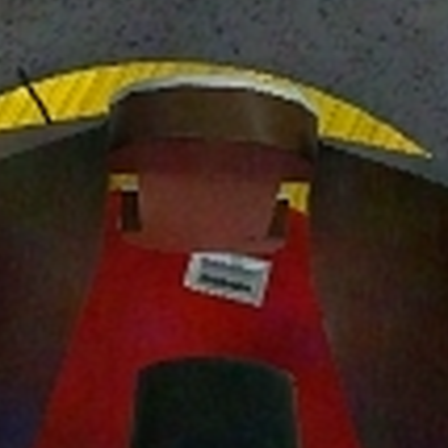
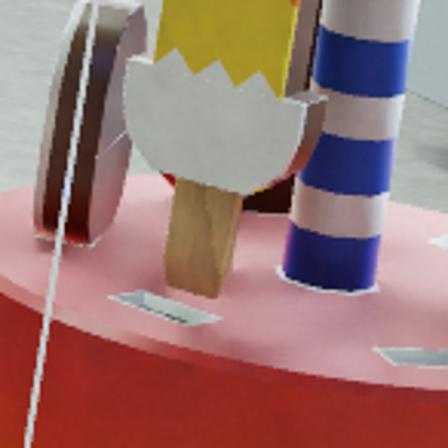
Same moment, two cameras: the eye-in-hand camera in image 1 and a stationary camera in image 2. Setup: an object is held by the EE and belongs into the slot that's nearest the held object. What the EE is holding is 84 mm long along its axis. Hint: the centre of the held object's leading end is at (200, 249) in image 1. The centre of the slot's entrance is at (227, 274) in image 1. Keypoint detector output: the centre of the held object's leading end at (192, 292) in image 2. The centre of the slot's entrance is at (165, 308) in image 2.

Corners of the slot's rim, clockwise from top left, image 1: (199, 250), (263, 267), (255, 298), (191, 281)
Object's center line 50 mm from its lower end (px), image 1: (207, 178)
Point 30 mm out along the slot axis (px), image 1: (237, 241)
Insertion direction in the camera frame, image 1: [-0.04, 0.29, 0.96]
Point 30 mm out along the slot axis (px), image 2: (199, 93)
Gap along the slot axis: 4 mm
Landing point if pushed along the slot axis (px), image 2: (187, 322)
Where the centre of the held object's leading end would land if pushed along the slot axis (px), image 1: (199, 253)
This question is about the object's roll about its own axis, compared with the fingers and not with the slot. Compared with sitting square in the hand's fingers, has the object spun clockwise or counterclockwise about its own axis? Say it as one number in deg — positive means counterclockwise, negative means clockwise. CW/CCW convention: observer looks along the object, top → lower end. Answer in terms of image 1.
0
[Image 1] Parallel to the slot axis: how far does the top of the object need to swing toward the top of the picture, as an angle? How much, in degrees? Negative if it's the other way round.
0
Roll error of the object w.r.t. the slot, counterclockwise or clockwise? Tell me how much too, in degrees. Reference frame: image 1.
Counterclockwise, 12°
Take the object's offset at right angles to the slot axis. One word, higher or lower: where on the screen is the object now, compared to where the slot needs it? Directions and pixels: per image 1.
higher
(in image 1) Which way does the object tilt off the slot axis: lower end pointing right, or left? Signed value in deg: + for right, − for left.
+1
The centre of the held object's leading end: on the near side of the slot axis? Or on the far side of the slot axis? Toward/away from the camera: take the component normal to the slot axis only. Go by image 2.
Near side
